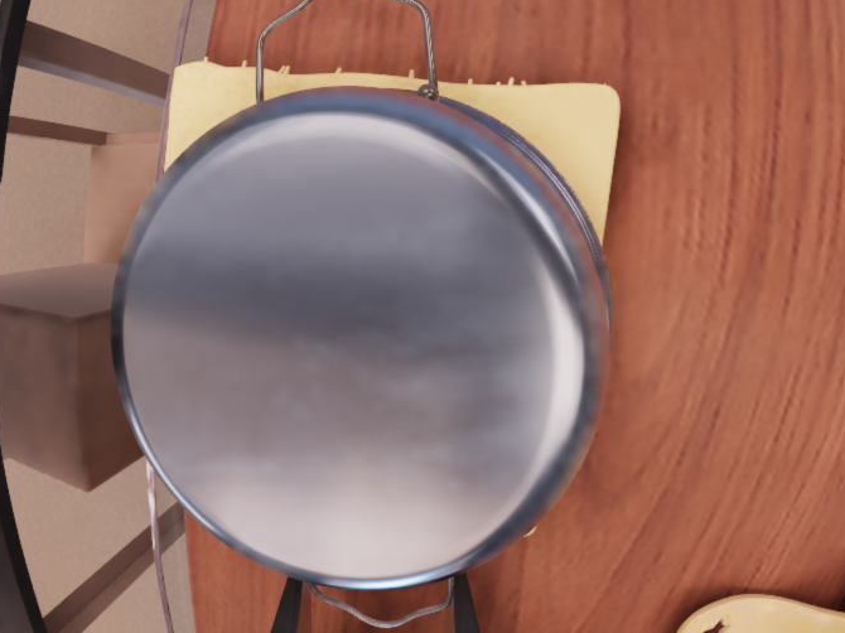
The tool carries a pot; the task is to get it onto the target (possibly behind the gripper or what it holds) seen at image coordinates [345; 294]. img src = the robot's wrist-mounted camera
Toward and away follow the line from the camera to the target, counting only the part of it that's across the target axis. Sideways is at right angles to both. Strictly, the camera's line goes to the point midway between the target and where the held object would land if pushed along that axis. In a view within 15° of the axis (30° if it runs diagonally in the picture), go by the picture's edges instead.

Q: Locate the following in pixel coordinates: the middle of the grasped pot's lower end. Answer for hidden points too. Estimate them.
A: (368, 332)
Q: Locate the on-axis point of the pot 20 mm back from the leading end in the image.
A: (338, 355)
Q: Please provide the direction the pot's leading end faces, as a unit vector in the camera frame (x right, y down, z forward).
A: [0.21, -0.23, 0.95]
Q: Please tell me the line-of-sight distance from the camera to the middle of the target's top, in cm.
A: 11.0 cm
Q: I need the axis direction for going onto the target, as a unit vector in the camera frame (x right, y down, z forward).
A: [0.20, -0.21, 0.96]
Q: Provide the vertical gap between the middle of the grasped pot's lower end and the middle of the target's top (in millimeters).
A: 3.9
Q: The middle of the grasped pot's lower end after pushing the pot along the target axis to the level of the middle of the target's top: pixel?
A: (372, 328)
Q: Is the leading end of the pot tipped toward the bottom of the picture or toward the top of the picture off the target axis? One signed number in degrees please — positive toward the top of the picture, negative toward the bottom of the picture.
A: +1
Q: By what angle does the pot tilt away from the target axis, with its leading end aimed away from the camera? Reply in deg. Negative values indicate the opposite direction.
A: -1
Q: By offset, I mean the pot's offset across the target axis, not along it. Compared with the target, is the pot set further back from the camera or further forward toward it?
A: Further forward
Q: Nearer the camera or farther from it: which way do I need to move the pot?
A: Farther from it.
